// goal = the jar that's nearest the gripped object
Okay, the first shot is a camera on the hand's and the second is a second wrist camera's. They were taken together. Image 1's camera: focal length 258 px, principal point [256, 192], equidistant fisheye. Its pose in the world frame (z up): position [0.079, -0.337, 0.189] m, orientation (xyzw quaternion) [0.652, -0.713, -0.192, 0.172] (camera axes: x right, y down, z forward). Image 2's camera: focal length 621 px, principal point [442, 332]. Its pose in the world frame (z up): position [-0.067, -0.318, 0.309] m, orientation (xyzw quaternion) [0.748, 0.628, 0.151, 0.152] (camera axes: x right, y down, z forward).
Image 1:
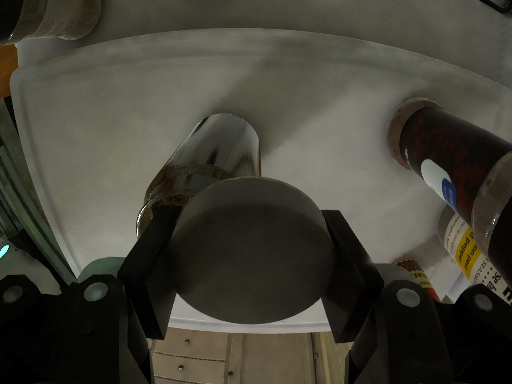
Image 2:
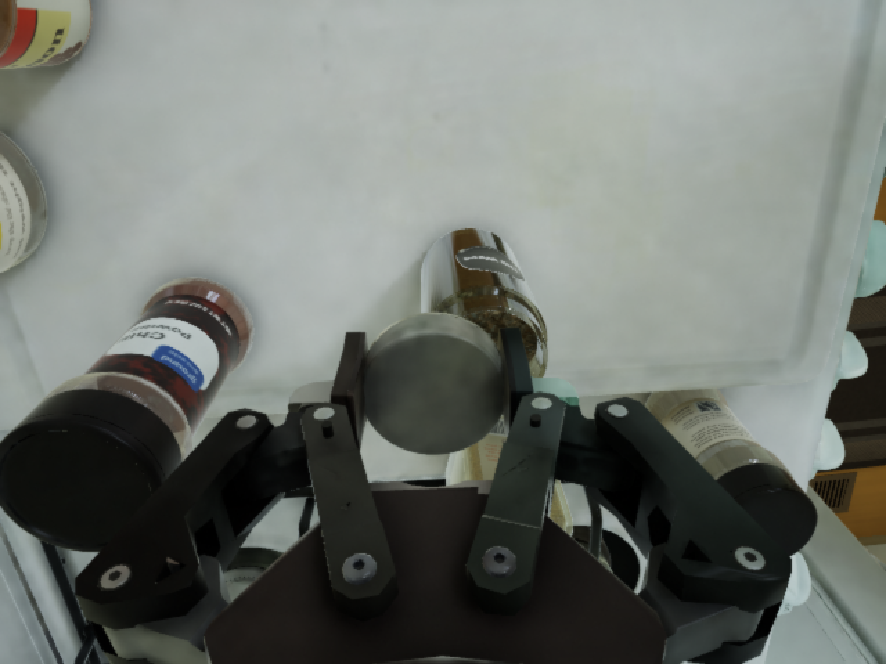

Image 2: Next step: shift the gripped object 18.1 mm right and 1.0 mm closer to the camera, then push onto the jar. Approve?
Yes. It's already straight, so go ahead.
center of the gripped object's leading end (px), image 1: [250, 245]
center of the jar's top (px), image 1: [193, 243]
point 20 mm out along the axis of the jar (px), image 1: [179, 294]
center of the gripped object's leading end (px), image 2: [433, 374]
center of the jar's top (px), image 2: [488, 361]
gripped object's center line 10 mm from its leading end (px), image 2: [433, 391]
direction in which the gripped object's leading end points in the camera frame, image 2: [-0.01, -0.45, 0.89]
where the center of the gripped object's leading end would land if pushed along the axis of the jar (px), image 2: [433, 371]
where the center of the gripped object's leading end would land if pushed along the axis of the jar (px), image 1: [251, 240]
